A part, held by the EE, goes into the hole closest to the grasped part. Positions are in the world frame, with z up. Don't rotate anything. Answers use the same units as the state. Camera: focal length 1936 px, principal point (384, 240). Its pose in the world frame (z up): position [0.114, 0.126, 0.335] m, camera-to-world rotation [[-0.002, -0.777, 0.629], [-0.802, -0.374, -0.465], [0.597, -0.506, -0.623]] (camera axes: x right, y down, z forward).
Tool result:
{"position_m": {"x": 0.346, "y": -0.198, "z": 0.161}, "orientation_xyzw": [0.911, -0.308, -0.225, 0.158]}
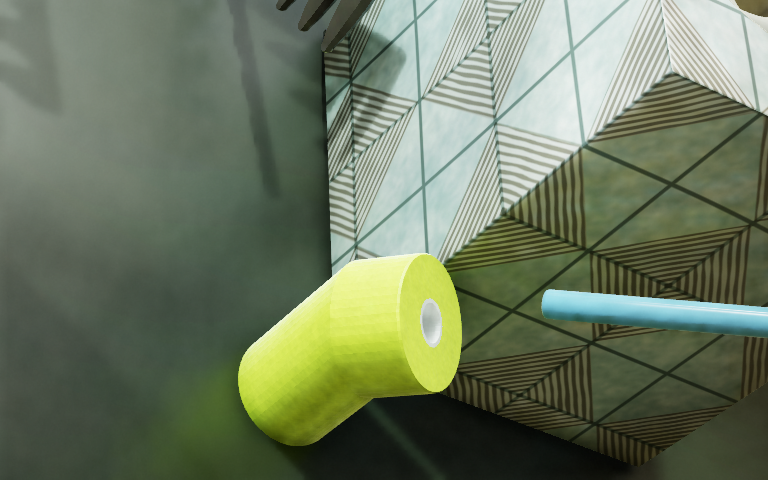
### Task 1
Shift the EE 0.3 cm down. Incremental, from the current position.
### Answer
{"x": 0.000, "y": 0.000, "z": -0.003}

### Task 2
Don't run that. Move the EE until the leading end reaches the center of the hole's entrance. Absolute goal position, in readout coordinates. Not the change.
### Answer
{"x": 0.349, "y": -0.184, "z": 0.136}
